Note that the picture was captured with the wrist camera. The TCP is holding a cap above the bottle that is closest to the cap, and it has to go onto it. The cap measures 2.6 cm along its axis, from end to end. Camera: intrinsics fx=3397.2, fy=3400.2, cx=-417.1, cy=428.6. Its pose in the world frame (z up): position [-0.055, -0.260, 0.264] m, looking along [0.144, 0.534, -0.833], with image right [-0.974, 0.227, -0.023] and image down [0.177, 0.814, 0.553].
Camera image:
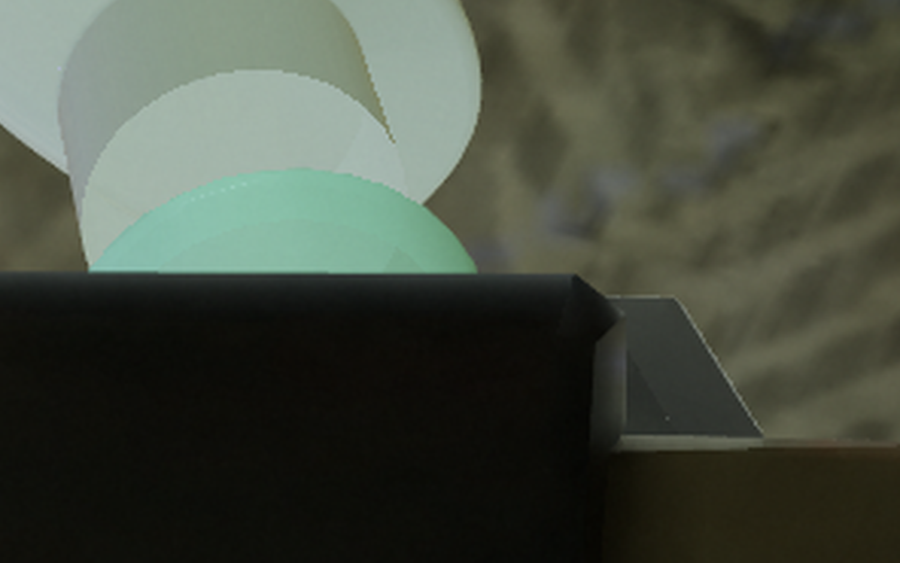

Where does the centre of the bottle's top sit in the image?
(242, 213)

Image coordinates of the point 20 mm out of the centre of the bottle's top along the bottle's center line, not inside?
(299, 416)

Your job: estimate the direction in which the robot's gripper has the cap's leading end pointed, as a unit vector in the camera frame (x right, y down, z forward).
[0.01, -0.57, 0.82]

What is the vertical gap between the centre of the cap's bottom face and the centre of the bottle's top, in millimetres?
9.2 mm

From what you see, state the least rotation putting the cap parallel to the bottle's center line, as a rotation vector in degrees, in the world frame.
[1, 0, 0]

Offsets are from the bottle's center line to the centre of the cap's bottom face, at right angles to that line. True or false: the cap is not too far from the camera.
False

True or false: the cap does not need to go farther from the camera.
True

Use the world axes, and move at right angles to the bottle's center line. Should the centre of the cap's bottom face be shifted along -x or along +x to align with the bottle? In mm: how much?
-x, 0.2 mm

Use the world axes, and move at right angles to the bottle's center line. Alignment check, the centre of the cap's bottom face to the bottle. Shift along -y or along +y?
-y

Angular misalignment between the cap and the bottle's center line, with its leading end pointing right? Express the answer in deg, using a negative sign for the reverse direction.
-0.1

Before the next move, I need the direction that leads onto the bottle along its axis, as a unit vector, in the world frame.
[0.00, 0.00, -1.00]

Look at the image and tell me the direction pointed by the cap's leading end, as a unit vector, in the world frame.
[0.00, -0.02, -1.00]
